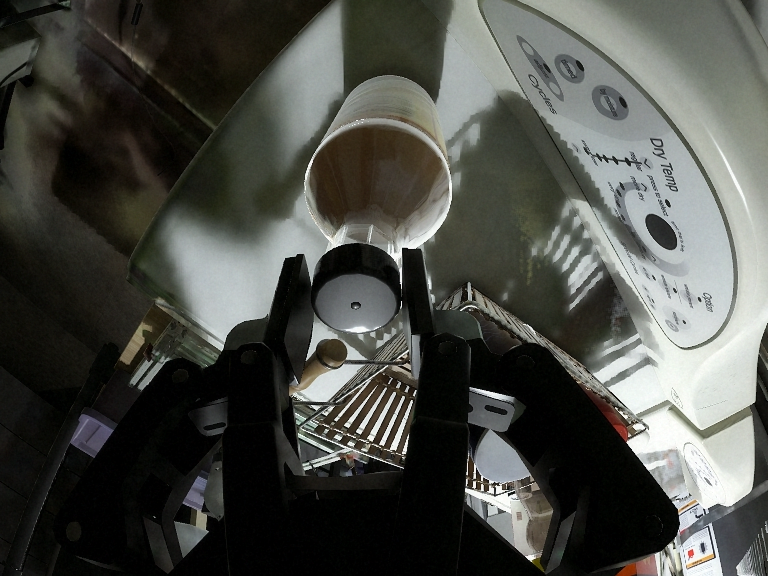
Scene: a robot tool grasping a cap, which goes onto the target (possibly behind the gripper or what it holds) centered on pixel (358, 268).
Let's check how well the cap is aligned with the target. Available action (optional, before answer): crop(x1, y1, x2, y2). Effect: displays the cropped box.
crop(290, 200, 420, 330)
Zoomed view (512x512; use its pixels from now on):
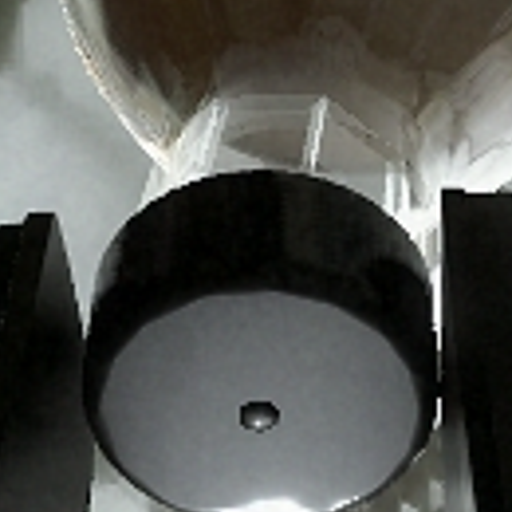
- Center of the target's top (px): x=269, y=268
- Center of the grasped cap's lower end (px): x=263, y=310
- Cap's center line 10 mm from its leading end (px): x=257, y=388
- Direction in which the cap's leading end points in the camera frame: [-0.01, -0.66, 0.75]
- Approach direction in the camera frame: [0.08, -0.66, 0.75]
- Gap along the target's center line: 3 mm
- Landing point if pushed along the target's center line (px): x=267, y=287
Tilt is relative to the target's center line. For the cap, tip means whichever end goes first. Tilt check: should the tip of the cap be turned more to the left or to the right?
right
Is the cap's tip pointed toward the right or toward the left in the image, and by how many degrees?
Toward the left, 5°
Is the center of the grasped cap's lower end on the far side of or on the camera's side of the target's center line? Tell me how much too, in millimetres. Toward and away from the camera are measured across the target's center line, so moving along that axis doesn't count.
Far side, 2 mm
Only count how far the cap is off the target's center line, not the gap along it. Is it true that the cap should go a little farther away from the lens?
No
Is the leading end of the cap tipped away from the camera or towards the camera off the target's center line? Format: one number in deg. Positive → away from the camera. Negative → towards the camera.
1
